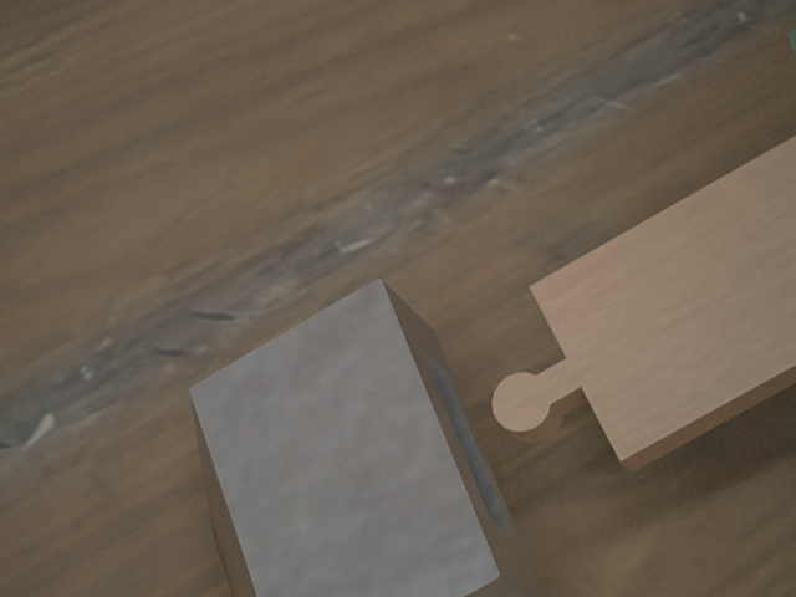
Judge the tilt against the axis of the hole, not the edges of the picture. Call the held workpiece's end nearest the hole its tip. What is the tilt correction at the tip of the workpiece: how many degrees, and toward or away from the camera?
3.4° away from the camera
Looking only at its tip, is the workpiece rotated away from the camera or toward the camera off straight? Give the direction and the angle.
Toward the camera, 3.4°
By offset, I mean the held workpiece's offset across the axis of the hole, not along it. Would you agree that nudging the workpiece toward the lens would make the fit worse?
No
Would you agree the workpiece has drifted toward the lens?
No
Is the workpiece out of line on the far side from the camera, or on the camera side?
On the far side from the camera, 4 mm.
